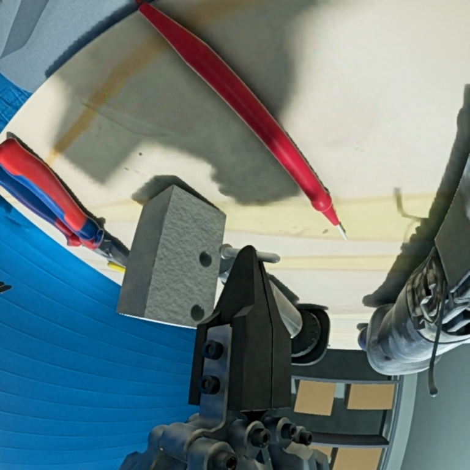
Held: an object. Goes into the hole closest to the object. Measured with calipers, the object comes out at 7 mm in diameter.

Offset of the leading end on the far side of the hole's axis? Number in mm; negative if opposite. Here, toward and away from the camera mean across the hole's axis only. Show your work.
Leading end at [223, 250], hole at [205, 259]
Gap along the axis ≈ 15.3 mm
Pushed straight in, it lands at [202, 255]
Its miss has a component of 2.5 px towards the camera
Scale that way ≈ 1.53 px/mm
Offset = 2.5 / 1.53 = 1.6 mm
So: -1.6
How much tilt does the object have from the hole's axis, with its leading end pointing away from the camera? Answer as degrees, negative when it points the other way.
9
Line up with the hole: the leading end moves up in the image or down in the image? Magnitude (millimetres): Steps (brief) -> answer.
Leading end at [223, 250], hole at [205, 259]
Gap along the axis ≈ 15.3 mm
Pushed straight in, it lands at [202, 255]
Its miss has a component of 4.1 px up in the image
Scale that way ≈ 2.01 px/mm
Offset = 4.1 / 2.01 = 2.0 mm
So: down, 2.0 mm
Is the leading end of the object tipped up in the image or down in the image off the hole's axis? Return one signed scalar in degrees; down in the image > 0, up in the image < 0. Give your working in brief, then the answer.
Leading end at [223, 250]
30 mm back along its center line: [274, 258]
If it were straight, that would be at [279, 237]
The difference has a component of 19.2 px down in the image
At about 2.74 px/mm, that's 19.2 / 2.74 = 7.0 mm
Its back end leans asin(7.0 / 30) = 13° that way, so its leading end points up in the image
So: -13
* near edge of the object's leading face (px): [217, 251]
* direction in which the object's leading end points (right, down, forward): [-0.65, -0.04, 0.76]
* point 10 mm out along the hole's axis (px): [219, 256]
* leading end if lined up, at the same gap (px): [226, 254]
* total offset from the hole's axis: 2.6 mm
